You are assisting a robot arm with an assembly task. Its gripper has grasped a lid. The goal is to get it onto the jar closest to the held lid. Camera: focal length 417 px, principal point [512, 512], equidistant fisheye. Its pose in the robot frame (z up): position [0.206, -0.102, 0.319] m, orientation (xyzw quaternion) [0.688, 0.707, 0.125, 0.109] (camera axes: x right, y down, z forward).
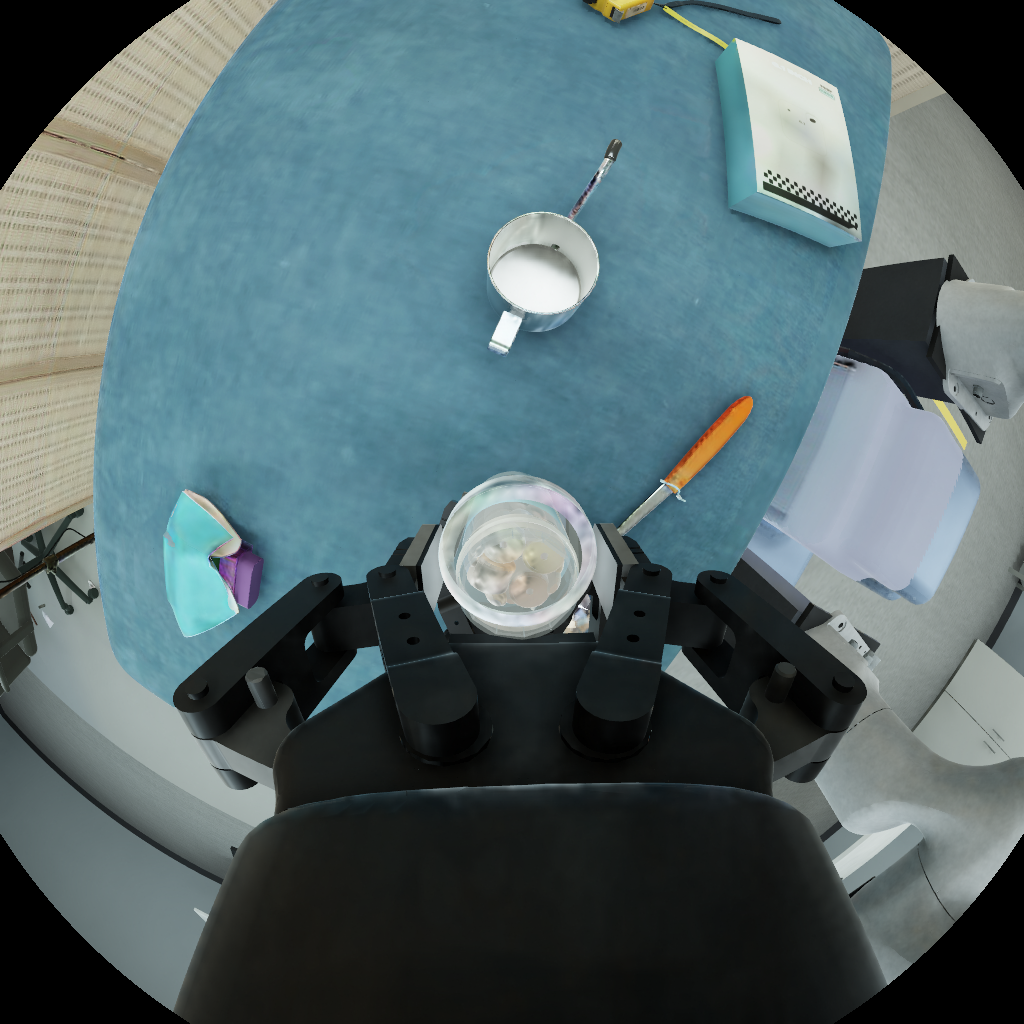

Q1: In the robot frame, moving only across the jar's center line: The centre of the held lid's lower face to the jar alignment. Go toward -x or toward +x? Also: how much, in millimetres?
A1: +x, 24.2 mm
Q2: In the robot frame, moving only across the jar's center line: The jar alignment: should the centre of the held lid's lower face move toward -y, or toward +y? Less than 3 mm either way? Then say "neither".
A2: neither
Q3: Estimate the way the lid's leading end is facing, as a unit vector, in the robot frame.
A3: [0.01, 0.00, -1.00]
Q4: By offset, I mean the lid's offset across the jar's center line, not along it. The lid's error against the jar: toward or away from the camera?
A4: Toward
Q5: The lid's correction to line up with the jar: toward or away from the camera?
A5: Away
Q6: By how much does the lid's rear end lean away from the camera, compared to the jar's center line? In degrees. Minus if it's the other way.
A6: 0
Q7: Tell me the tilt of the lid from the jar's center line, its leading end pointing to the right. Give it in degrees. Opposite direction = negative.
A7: 0
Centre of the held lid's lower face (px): [517, 548]
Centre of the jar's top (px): [520, 590]
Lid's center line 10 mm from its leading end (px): [518, 560]
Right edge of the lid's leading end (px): [592, 542]
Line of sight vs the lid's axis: 24°
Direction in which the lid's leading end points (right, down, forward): [-0.01, -0.32, 0.95]
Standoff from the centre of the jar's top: 11.7 mm
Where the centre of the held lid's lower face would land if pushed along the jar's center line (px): [516, 536]
